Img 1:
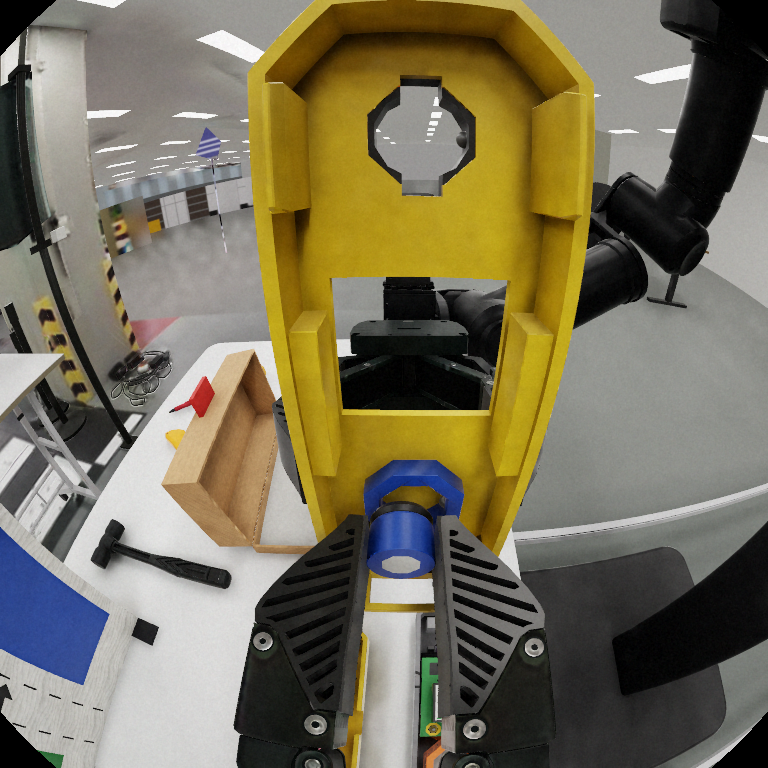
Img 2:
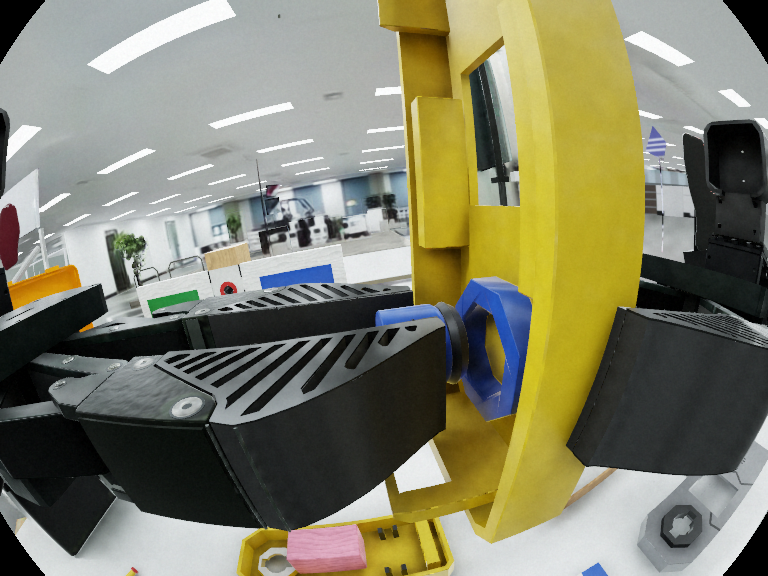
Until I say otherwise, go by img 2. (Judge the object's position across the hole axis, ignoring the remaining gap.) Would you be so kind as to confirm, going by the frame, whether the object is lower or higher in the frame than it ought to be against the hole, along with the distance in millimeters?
Higher, 4 mm
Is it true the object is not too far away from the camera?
No
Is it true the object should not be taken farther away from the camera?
Yes
